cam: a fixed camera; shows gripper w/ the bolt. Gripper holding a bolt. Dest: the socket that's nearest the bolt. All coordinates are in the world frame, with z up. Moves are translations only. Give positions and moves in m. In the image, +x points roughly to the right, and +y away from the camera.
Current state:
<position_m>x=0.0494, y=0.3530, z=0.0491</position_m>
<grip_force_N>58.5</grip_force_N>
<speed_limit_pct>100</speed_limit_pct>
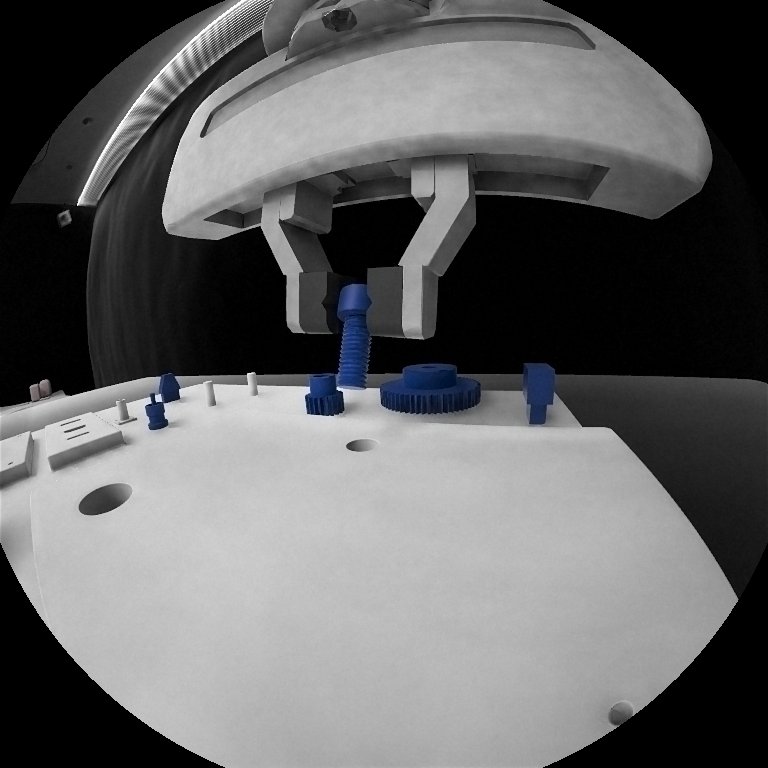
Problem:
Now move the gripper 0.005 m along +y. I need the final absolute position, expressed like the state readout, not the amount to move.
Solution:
x=0.0494, y=0.3580, z=0.0491

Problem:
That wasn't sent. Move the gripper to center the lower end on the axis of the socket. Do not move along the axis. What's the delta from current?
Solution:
x=0.0018, y=-0.0012, z=0.0000
